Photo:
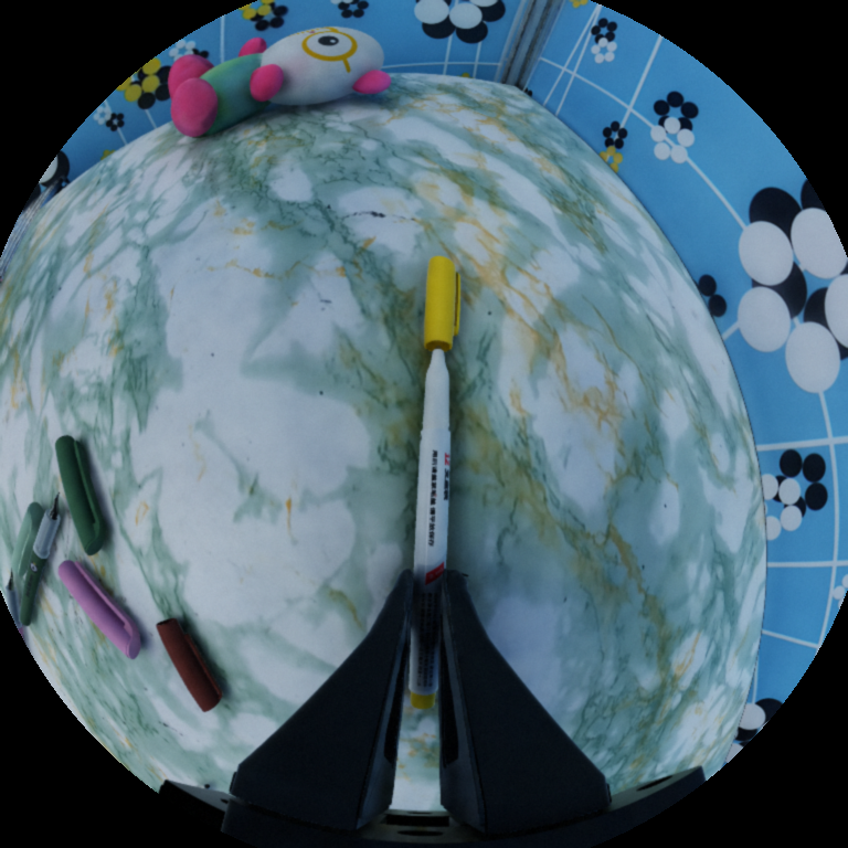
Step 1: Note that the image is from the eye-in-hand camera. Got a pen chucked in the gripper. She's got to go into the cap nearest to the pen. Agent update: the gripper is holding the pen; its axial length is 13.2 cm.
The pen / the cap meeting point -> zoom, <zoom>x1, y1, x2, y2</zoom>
<zoom>370, 320, 490, 440</zoom>
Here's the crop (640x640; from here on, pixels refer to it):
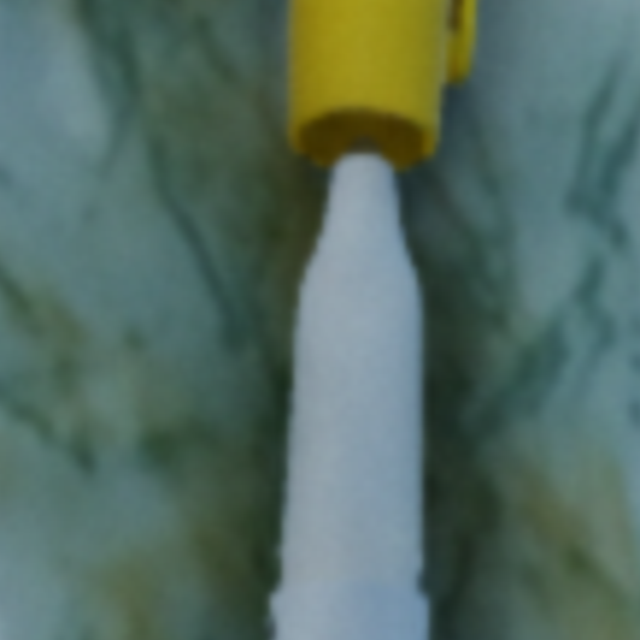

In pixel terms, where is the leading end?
(364, 137)

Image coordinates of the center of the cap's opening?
(362, 142)

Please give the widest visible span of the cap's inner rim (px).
132

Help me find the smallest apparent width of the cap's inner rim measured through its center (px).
59

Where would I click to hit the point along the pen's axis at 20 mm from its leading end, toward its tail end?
(356, 408)

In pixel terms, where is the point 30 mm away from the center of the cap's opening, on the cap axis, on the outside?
(340, 558)

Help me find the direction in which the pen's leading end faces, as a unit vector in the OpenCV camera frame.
[0.04, -0.97, 0.25]

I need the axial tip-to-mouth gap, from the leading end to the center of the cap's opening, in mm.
0.6

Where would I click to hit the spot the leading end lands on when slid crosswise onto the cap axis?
(362, 149)

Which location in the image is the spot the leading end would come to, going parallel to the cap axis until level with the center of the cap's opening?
(365, 129)

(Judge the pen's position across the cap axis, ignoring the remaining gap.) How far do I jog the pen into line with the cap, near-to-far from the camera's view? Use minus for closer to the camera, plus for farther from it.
+2.0 mm

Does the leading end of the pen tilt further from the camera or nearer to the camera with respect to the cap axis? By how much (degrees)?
2.1° further
